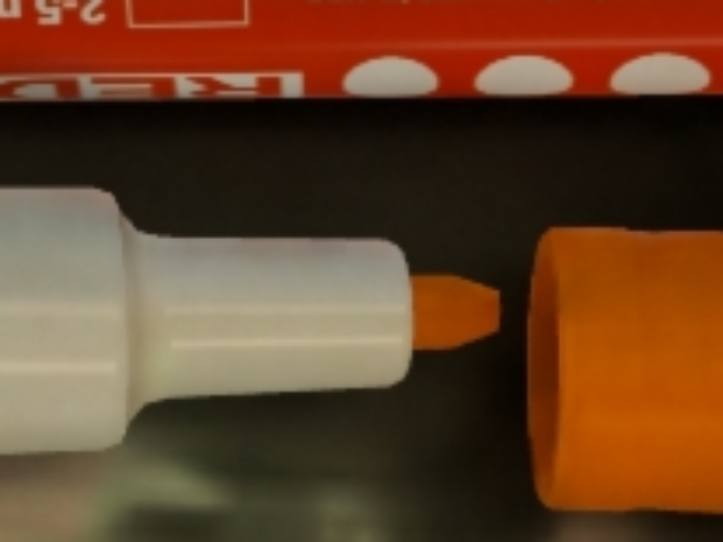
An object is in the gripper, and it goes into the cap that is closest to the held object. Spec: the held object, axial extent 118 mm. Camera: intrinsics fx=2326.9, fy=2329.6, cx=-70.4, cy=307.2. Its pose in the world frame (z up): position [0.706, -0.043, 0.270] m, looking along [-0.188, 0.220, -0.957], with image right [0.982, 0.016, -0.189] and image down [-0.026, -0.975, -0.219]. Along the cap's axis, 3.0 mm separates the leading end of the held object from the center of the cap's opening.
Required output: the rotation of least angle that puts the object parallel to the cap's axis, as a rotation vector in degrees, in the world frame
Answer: [0, -8, -4]

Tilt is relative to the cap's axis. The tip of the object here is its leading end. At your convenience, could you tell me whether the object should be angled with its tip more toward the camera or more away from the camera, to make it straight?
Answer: Toward

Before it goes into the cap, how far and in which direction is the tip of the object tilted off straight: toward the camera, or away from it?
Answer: 9° away from the camera

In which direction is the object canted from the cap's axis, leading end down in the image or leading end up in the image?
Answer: Up

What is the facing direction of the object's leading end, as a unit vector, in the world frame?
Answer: [0.98, 0.05, -0.20]

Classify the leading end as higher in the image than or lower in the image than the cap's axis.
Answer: Higher

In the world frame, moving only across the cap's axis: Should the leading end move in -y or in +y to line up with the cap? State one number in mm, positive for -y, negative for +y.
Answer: 3.5
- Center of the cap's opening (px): (543, 368)
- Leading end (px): (497, 310)
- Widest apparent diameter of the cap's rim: 216 px
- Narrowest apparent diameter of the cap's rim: 28 px
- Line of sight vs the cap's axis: 83°
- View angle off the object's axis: 75°
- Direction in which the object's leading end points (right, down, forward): [1.00, -0.03, 0.02]
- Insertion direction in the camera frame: [0.99, 0.01, -0.14]
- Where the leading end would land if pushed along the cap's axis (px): (544, 311)
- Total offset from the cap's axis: 3.7 mm
